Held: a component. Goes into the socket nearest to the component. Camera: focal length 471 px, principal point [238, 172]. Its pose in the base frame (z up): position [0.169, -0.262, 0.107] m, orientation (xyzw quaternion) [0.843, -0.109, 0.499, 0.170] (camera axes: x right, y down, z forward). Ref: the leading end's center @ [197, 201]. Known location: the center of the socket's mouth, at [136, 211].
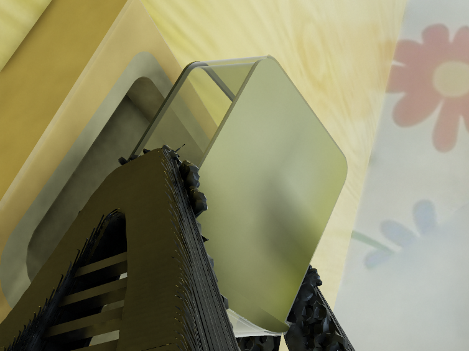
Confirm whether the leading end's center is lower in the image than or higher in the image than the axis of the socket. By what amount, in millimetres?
7 mm higher
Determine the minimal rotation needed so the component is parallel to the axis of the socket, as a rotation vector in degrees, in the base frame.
[10, 14, 0]
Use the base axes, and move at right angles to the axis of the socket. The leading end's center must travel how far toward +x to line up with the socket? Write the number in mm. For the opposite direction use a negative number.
-4
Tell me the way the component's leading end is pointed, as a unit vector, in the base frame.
[0.25, -0.17, -0.96]
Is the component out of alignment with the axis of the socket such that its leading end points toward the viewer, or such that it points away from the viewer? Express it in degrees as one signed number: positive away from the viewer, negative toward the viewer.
17
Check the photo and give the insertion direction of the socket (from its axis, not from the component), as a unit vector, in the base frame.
[0.00, 0.00, -1.00]
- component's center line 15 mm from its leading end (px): [238, 211]
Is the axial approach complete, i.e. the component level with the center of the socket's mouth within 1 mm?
no
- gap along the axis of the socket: 18 mm
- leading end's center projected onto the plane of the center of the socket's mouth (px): [144, 188]
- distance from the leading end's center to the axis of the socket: 7 mm
